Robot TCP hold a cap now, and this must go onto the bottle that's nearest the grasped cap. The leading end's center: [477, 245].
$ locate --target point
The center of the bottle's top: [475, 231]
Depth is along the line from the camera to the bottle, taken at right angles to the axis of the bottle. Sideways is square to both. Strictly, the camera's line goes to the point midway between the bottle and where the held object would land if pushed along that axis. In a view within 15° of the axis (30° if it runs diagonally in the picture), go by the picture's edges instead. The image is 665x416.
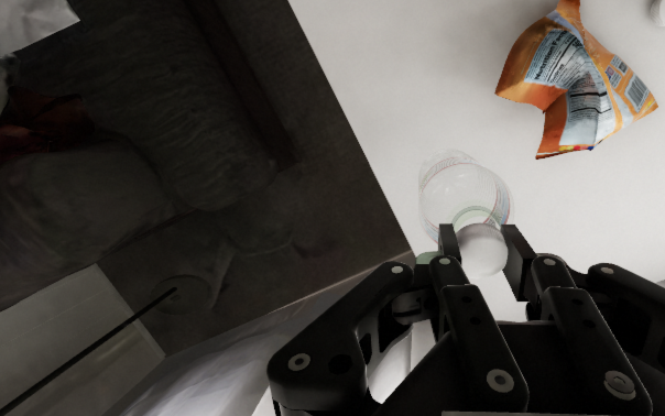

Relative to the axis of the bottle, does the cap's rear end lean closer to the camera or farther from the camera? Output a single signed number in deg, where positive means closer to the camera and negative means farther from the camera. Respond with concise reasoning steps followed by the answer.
Leading end at [477, 245]
10 mm back along its center line: [480, 257]
If it were straight, that would be at [480, 253]
The difference has a component of 4.5 px farther from the camera
At about 1.92 px/mm, that's 4.5 / 1.92 = 2.3 mm
Its rear end leans asin(2.3 / 10) = 13° that way, so its leading end points closer to the camera
Answer: -13

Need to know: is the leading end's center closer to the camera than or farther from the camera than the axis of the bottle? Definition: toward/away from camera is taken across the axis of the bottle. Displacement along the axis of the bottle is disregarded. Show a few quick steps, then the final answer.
Leading end at [477, 245], bottle at [475, 231]
Gap along the axis ≈ 14.0 mm
Pushed straight on, it lands at [472, 235]
Its miss has a component of 2.9 px farther from the camera
Scale that way ≈ 1.7 px/mm
Offset = 2.9 / 1.7 = 1.7 mm
Answer: farther

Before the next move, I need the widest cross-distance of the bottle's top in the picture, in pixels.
52

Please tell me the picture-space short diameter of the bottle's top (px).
47

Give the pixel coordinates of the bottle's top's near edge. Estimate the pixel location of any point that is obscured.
[465, 208]

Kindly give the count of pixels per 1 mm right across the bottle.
1.8

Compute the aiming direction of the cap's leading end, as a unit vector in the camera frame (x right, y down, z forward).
[0.01, -0.50, 0.86]
